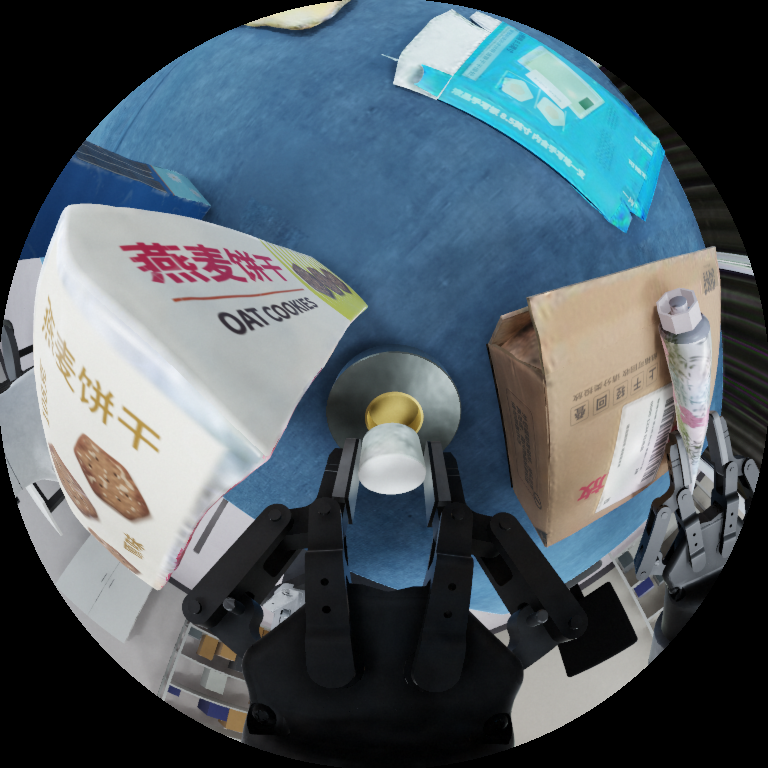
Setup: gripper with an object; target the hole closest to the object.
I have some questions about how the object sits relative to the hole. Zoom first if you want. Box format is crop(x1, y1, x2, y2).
crop(320, 390, 440, 510)
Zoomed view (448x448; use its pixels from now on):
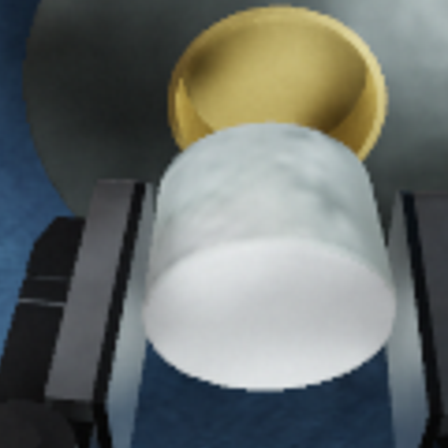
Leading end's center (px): (265, 196)
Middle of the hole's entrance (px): (277, 106)
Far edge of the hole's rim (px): (280, 190)
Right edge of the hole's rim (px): (377, 101)
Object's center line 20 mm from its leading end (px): (269, 306)
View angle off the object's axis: 47.3 degrees
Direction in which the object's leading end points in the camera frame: [-0.01, -0.57, 0.82]
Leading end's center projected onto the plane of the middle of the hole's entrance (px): (262, 106)
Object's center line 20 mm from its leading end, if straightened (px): (267, 283)

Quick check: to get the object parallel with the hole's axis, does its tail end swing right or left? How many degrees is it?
Left, 0.4 degrees

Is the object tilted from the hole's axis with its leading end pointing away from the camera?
No

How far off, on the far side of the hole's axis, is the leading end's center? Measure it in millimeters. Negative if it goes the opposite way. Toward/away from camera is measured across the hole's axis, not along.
0
